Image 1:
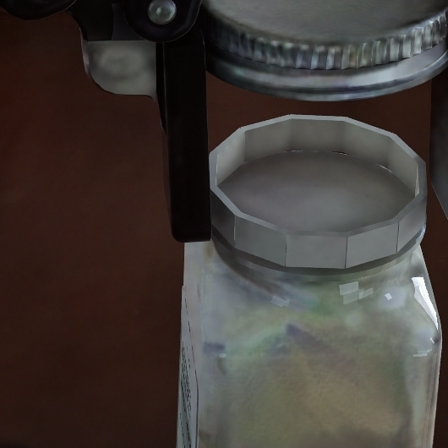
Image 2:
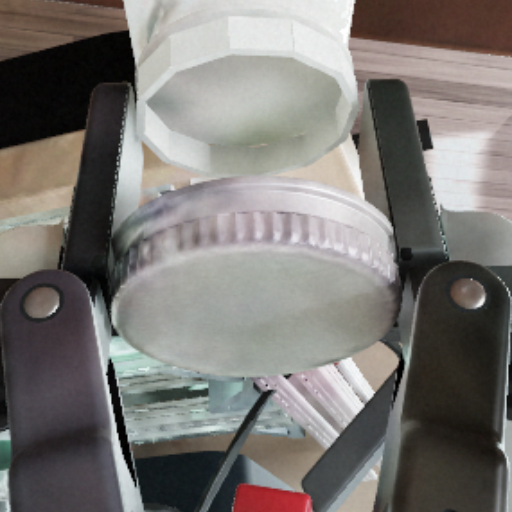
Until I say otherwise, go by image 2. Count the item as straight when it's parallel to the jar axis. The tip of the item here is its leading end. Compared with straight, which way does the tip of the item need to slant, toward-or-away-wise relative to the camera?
Toward the camera

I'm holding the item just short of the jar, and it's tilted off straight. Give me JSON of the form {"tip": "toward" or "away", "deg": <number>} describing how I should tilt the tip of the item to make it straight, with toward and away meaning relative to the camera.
{"tip": "toward", "deg": 5}

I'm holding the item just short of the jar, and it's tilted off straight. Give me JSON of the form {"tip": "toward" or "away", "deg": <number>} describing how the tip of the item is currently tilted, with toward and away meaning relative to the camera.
{"tip": "away", "deg": 5}
